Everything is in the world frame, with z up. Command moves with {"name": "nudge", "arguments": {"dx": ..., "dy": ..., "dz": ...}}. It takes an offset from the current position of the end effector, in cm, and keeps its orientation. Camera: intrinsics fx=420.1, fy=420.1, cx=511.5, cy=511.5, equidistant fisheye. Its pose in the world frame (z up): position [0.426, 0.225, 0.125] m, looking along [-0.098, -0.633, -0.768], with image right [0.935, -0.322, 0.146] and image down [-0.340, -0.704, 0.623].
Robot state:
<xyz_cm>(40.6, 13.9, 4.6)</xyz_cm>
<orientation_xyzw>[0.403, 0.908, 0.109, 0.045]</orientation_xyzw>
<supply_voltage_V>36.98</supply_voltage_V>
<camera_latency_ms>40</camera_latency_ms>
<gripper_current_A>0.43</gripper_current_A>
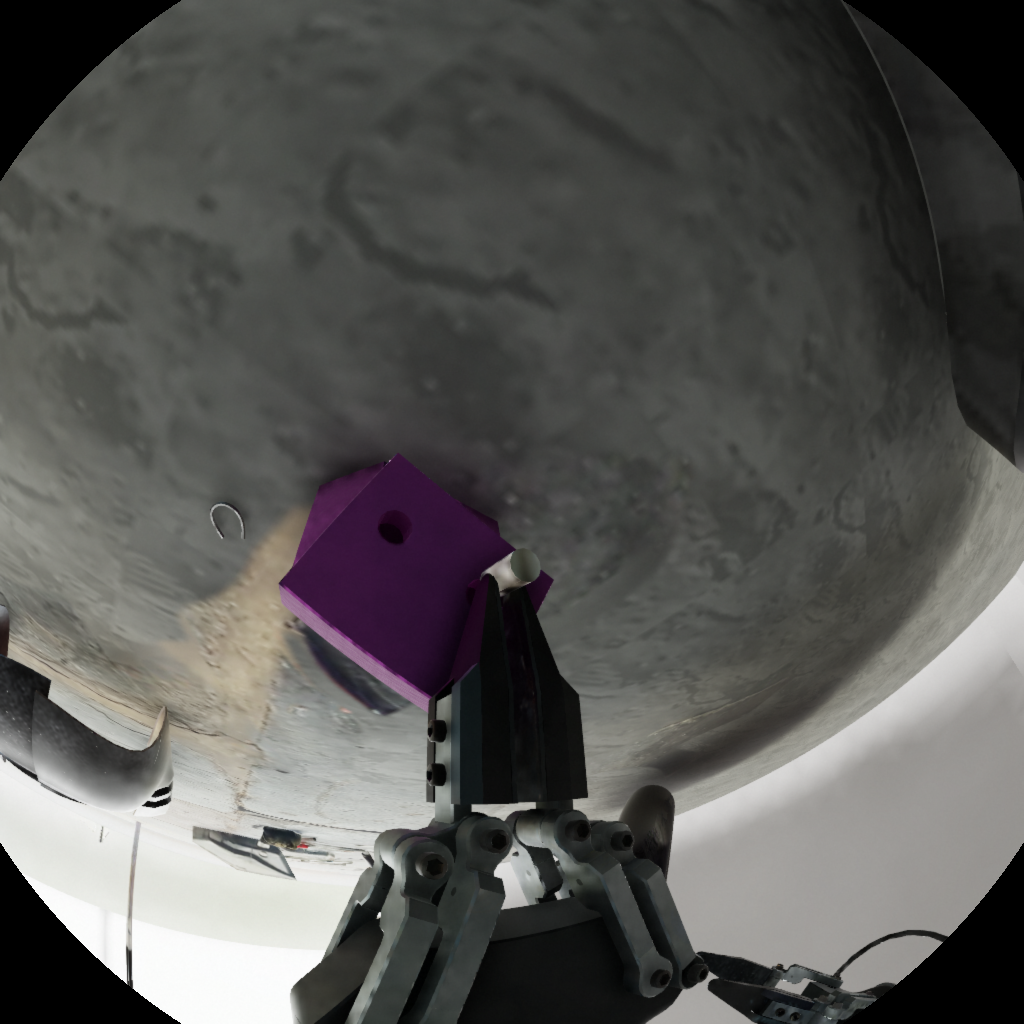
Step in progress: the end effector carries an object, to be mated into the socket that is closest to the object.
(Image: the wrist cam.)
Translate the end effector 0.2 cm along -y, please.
{"name": "nudge", "arguments": {"dx": 0.0, "dy": -0.2, "dz": 0.0}}
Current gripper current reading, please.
0.43 A
